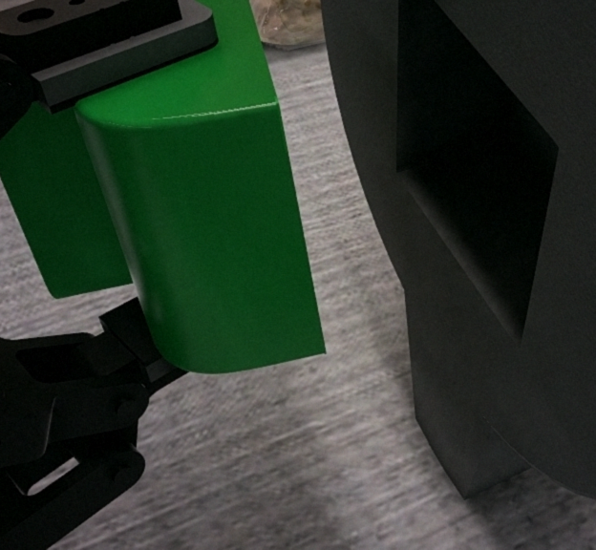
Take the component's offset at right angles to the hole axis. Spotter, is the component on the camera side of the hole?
No
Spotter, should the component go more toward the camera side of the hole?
Yes
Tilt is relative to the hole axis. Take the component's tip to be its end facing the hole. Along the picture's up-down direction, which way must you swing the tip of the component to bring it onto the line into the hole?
Upward
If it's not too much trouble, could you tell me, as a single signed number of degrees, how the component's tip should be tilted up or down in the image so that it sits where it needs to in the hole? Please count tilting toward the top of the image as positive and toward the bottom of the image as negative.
+7°
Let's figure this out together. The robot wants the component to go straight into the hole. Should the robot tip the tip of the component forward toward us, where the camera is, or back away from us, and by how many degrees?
Back away from us, 11 degrees.
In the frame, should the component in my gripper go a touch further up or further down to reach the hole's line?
down
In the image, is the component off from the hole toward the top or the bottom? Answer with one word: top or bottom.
top
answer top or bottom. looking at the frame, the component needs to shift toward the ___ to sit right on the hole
bottom
